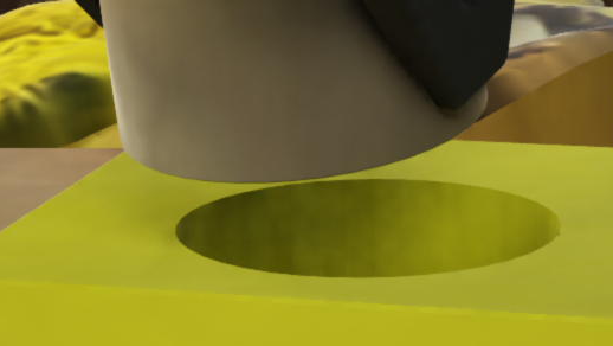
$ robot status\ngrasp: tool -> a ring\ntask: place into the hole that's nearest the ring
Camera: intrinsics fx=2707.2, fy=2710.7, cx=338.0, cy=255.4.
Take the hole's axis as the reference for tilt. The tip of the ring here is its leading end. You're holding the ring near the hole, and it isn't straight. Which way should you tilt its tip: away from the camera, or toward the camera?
toward
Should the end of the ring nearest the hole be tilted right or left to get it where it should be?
left
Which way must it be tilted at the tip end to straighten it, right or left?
left
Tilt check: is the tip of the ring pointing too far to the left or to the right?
right
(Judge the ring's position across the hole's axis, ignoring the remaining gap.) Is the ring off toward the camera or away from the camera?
away from the camera
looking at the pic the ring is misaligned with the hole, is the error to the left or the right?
to the left
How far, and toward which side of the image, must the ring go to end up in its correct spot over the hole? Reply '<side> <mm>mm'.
right 9.4mm
